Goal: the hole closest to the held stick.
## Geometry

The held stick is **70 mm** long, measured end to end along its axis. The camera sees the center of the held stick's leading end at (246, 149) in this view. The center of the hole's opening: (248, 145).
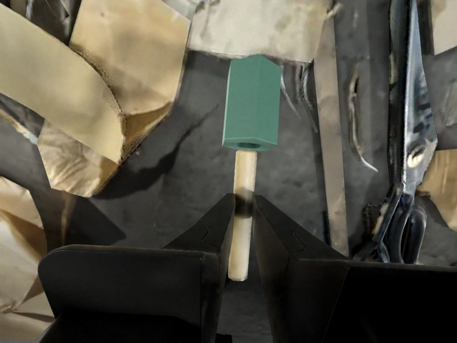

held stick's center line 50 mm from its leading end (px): (240, 242)
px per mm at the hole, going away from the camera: 0.4
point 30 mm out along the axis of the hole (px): (243, 201)
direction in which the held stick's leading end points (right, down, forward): [0.06, -0.99, -0.16]
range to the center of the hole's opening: 11.7 cm
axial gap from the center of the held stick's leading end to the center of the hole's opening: 4 mm
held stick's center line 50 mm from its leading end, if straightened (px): (239, 252)
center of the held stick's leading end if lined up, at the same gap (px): (247, 152)
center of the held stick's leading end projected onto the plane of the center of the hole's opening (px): (247, 142)
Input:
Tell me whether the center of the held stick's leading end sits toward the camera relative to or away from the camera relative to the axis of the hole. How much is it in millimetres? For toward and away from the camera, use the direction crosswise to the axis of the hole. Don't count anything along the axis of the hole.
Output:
Can't tell exactly from this view: somewhere between 13 mm toward and 3 mm toward. A closer look or another angle would help.
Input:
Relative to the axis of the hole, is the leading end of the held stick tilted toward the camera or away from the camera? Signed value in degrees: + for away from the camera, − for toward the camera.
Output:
-16
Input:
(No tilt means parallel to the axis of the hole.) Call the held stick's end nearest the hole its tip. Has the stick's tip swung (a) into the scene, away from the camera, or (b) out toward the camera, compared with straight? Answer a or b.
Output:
b
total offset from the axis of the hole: 6 mm
